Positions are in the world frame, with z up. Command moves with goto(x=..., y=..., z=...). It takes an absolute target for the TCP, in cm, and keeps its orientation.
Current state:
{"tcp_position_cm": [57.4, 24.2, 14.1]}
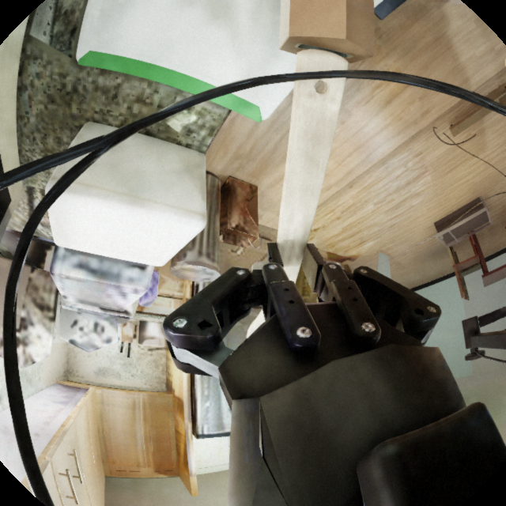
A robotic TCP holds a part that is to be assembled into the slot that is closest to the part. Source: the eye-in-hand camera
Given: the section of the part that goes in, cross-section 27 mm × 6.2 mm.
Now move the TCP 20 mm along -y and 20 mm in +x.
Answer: goto(x=59.4, y=22.2, z=14.1)
